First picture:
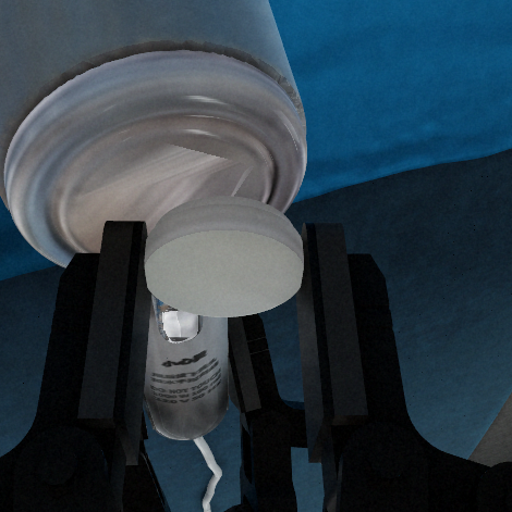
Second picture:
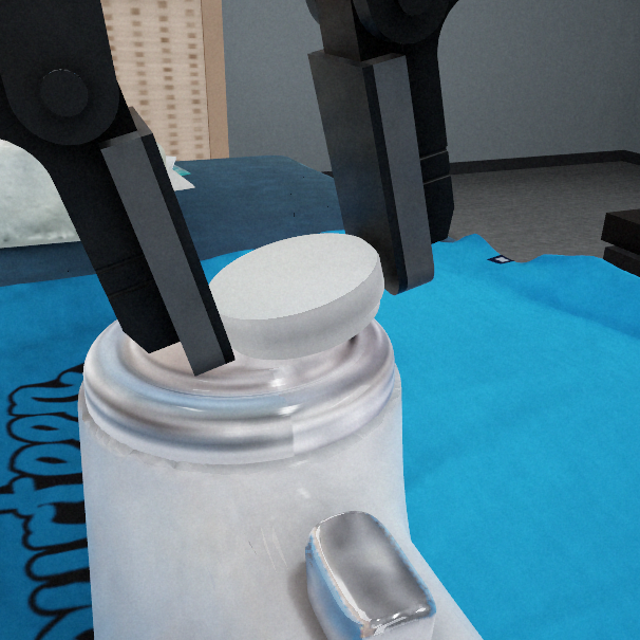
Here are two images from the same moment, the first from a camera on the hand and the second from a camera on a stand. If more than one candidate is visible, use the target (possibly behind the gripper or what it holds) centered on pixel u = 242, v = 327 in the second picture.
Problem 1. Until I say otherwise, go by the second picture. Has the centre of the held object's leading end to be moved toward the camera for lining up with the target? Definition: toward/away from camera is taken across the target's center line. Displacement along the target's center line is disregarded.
no

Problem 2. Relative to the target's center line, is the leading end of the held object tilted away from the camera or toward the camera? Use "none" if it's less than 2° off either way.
away

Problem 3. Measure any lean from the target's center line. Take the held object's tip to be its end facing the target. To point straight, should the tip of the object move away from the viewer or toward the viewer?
toward

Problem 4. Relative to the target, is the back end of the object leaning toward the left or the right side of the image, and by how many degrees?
Toward the left side, 14 degrees

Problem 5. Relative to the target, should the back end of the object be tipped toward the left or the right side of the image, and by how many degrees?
Toward the right side, 14 degrees

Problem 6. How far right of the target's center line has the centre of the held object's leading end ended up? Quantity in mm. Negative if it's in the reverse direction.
10.6

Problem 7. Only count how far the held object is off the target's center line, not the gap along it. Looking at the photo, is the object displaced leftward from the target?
No
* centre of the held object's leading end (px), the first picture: (224, 240)
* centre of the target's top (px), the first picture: (171, 206)
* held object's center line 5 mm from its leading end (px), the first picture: (224, 262)
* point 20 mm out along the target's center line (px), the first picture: (196, 297)
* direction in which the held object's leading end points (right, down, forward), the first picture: [-0.04, -0.79, 0.62]
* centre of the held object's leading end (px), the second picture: (302, 313)
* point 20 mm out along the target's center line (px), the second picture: (238, 220)
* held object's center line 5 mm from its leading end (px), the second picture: (295, 288)
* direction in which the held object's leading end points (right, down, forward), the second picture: [0.21, 0.84, 0.50]
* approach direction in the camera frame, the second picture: [-0.02, 0.90, 0.42]
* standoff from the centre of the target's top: 4.6 mm
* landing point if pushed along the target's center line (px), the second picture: (302, 337)
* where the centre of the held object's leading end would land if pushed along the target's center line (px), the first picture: (218, 222)

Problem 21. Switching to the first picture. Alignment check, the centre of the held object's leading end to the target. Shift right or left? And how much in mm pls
left, 7.7 mm

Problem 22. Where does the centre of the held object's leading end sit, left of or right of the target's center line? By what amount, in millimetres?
right, 7.7 mm
